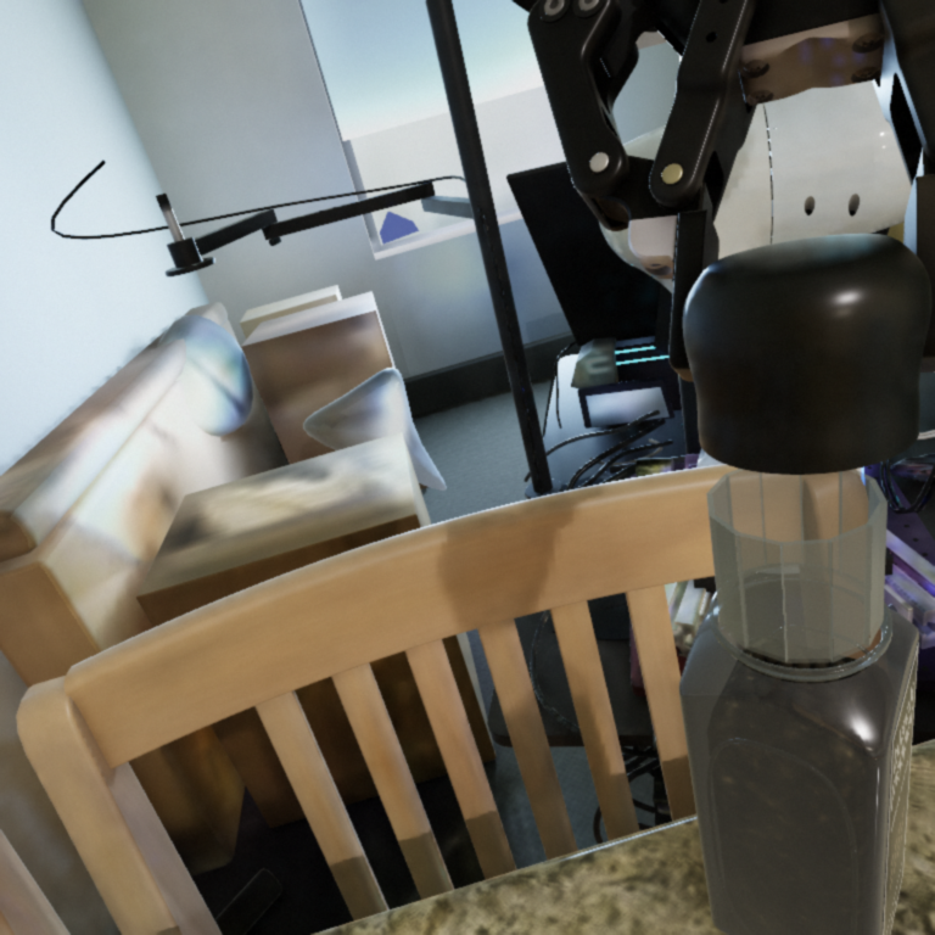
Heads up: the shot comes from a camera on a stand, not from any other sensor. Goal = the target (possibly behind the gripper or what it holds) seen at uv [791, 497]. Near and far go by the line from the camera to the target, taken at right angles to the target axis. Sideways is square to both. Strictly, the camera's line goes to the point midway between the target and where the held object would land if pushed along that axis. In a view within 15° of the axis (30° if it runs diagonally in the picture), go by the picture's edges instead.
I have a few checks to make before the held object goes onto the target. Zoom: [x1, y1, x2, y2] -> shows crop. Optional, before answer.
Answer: [425, 150, 935, 660]
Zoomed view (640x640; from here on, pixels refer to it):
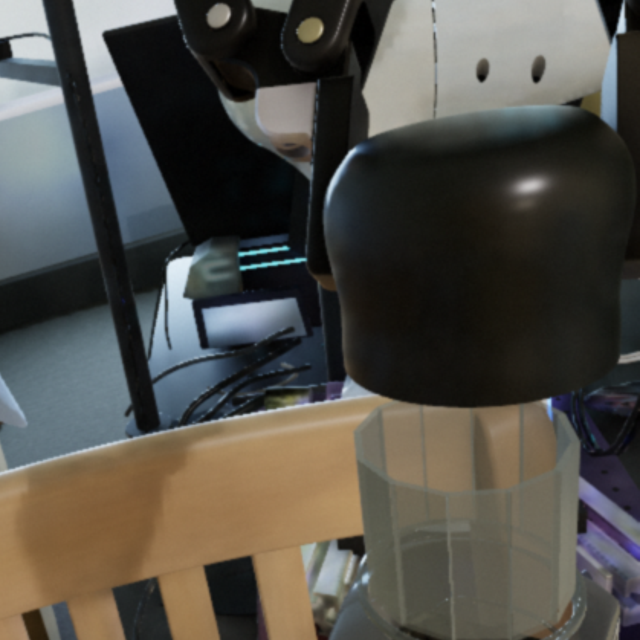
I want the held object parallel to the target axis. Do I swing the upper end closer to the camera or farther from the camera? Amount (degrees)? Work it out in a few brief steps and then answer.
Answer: Bottom at (473, 353)
30 mm back along its center line: (468, 195)
If it were straight, that would be at (469, 199)
The difference has a component of 4.2 px farther from the camera
At about 1.83 px/mm, that's 4.2 / 1.83 = 2.3 mm
Its upper end leans asin(2.3 / 30) = 4° that way, so its bottom points closer to the camera
Answer: Closer, 4°
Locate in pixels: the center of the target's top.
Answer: (460, 436)
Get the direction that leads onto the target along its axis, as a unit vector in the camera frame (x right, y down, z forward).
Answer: [0.24, 0.86, 0.44]
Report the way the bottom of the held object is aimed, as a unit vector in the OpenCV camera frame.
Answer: [0.22, 0.90, 0.38]
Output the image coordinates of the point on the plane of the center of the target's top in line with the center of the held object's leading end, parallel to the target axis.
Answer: (475, 434)
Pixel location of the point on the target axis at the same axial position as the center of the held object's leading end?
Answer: (457, 355)
